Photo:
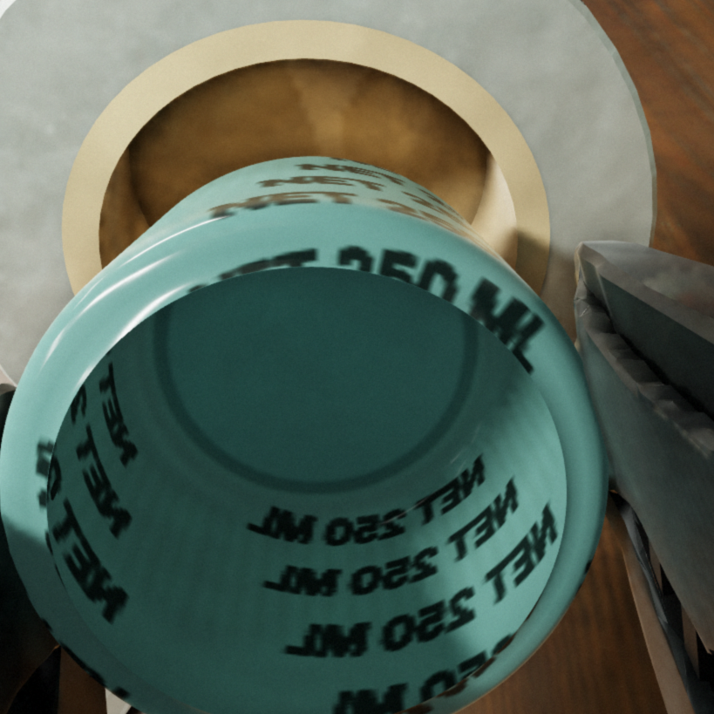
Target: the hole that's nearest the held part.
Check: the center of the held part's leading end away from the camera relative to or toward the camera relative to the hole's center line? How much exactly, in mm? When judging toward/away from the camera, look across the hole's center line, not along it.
Away, 4.4 mm
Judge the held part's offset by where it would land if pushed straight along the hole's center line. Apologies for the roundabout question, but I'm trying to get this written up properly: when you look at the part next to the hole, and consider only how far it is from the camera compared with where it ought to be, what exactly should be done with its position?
Move it closer to the camera
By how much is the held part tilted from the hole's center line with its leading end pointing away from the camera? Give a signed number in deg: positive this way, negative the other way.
17.4
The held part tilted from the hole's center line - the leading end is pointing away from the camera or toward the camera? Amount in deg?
Away, 17.4°
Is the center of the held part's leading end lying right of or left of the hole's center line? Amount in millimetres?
Right, 0.2 mm
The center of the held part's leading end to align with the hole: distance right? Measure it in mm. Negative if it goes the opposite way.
-0.2
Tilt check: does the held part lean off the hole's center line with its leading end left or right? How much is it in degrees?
Right, 0.9°
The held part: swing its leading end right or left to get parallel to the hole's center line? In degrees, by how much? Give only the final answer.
Left, 0.9°
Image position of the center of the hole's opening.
[314, 261]
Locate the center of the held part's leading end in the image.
[318, 349]
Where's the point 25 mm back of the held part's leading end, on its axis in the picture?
[315, 488]
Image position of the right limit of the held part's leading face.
[506, 345]
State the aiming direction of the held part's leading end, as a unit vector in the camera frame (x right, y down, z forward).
[-0.12, -0.32, 0.94]
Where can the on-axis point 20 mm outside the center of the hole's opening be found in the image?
[317, 413]
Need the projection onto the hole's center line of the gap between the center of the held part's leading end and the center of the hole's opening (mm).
6.5 mm
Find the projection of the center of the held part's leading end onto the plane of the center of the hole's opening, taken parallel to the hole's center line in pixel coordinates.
[317, 305]
